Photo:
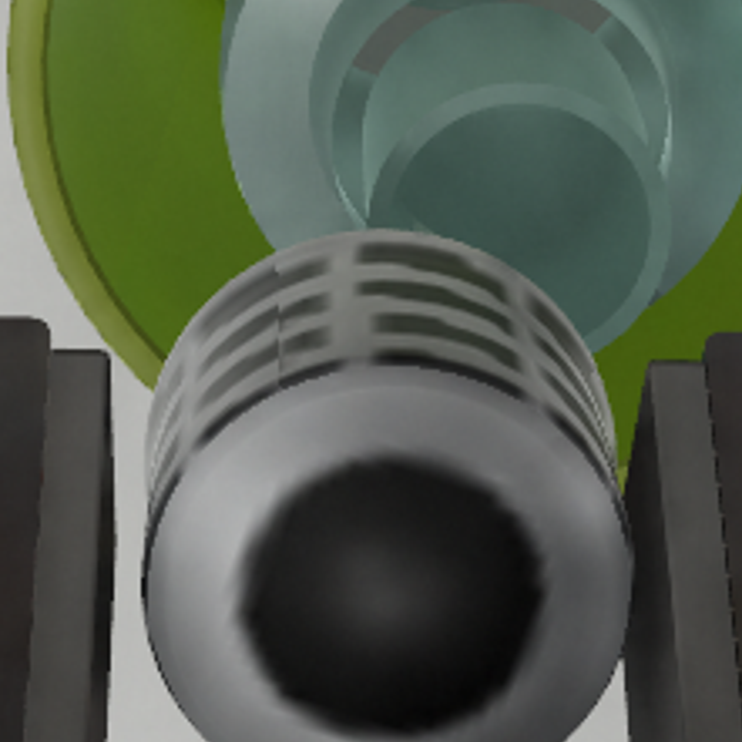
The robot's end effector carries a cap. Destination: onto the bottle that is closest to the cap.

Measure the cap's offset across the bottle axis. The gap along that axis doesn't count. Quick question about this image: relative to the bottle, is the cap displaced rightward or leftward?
It's displaced leftward.
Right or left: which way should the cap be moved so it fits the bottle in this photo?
right
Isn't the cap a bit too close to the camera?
No
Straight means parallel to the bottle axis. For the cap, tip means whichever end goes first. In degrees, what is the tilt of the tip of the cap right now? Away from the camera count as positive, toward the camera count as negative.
+4°
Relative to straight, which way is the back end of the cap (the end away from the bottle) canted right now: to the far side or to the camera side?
Camera side
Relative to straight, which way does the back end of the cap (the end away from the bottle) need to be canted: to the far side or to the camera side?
Far side
